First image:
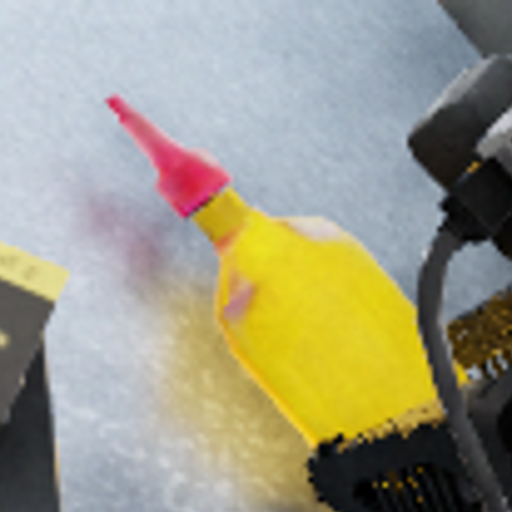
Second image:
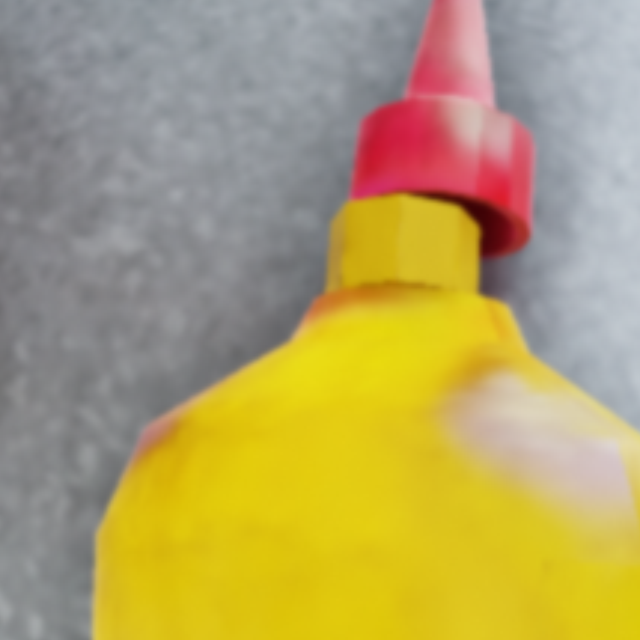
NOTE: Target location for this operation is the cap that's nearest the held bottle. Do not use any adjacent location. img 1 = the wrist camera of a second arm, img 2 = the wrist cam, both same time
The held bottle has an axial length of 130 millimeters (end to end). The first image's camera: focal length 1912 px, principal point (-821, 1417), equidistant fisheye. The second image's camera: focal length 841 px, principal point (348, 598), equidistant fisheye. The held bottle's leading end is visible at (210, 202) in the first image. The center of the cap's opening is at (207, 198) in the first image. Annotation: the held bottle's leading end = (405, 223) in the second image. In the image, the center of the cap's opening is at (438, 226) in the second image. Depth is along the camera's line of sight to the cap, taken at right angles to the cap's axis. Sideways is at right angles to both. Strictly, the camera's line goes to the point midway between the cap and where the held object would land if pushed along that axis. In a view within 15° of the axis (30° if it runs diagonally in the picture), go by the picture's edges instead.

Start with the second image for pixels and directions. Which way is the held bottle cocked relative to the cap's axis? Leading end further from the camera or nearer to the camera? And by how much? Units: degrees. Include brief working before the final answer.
If it were straight, the held bottle would be seen about 66° from end-on
It's seen about 67° from end-on
Its back end leans 67 - 66 = 1° further from the camera, so its leading end points nearer to the camera
Answer: 1° nearer
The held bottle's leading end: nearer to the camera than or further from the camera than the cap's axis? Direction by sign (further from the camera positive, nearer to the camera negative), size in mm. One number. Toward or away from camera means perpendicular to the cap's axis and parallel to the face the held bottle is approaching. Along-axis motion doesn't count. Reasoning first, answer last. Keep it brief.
The second image: leading end at (405, 223), cap at (438, 226)
The first image: leading end at (210, 202), cap at (207, 198)
Let g be the gap along the axis, d the offset away from the second image's camera, and s the offset to the right in the second image
s ≈ -3.5 mm
In the second image it looks 0.1 mm out along the axis: 0.91 g + 0.41 d + 0.01 s = 0.1
In the first image it looks -0.2 mm across the axis (right is positive): -0.75 d + 0.66 s = -0.2
Solving: g = 1.4 mm, d = -2.8 mm
Answer: -2.8
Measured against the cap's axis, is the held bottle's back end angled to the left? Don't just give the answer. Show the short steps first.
Leading end at (405, 223)
30 mm back along its center line: (388, 510)
If it were straight, that would be at (369, 507)
The difference has a component of 18.4 px to the right
At about 10.22 px/mm, that's 18.4 / 10.22 = 1.8 mm
Its back end leans asin(1.8 / 30) = 3° that way, so its leading end points to the left
Answer: No
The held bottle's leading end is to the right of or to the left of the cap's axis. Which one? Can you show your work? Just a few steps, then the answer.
Leading end at (405, 223), cap at (438, 226)
Gap along the axis ≈ 1.4 mm
Pushed straight in, it lands at (406, 211)
Its miss has a component of 33.5 px to the left
Scale that way ≈ 9.52 px/mm
Offset = 33.5 / 9.52 = 3.5 mm
Answer: Left
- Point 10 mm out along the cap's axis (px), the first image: (232, 226)
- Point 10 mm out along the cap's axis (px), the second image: (428, 312)
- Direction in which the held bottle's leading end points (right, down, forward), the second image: [0.07, -1.00, -0.05]
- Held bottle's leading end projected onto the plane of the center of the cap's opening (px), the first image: (206, 198)
